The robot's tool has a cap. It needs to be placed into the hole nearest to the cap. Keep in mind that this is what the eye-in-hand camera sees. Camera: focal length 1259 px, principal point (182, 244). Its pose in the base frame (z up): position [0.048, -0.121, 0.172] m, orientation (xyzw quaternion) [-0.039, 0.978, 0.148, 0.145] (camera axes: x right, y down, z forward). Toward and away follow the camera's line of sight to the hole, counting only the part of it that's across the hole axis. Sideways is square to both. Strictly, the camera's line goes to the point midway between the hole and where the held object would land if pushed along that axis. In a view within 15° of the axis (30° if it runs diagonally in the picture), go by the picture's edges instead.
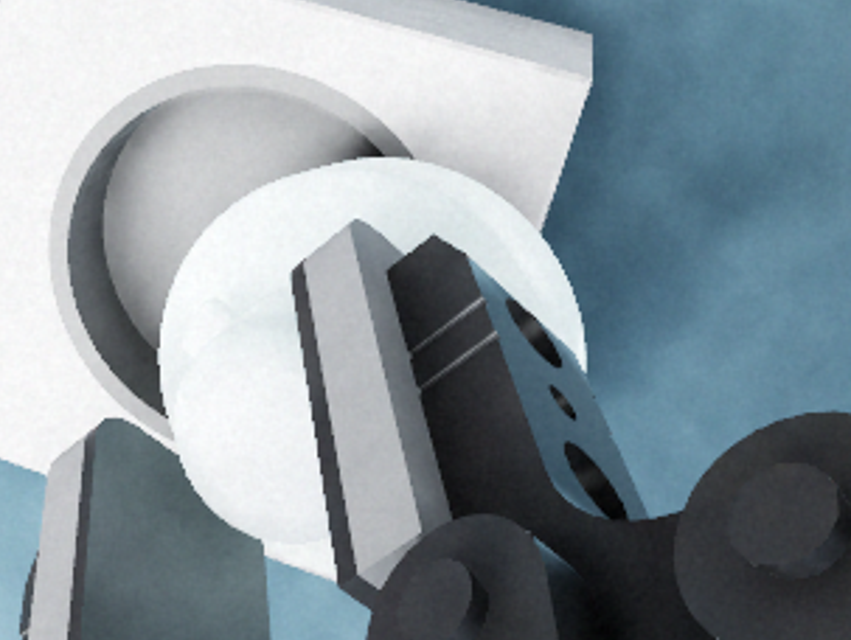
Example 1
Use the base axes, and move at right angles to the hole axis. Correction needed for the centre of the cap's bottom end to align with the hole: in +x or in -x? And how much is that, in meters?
0.0181 m +x
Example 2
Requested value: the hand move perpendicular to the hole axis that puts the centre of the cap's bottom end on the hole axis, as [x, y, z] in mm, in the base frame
[18.1, -4.6, 0.0]
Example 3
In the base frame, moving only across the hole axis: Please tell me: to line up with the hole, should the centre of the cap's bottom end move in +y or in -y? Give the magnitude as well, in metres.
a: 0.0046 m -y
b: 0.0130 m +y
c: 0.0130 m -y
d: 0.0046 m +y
a
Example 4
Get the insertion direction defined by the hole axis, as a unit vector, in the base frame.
[0.00, 0.00, -1.00]
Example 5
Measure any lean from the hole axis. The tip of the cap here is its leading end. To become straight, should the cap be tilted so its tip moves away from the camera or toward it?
It should be tilted so its tip moves toward the camera.
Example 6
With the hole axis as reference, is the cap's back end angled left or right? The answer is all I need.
left
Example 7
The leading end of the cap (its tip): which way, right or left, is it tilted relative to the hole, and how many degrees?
Right, 10.4°
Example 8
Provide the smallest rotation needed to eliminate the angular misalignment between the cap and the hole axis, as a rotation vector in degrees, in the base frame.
[-7, -8, 0]
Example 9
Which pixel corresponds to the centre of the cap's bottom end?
(386, 348)
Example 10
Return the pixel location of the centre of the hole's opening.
(241, 272)
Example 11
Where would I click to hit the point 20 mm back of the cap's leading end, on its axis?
(328, 393)
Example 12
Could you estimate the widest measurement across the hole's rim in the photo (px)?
375
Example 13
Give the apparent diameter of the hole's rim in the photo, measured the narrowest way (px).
344
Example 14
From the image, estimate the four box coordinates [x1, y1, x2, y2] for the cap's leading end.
[211, 157, 586, 532]
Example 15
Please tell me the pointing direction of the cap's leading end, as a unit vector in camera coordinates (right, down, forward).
[0.42, -0.14, 0.90]
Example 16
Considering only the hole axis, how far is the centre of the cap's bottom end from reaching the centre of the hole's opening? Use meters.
0.0059 m
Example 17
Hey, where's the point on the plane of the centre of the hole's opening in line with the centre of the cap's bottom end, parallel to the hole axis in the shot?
(394, 330)
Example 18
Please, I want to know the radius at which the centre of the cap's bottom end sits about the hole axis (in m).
0.0187
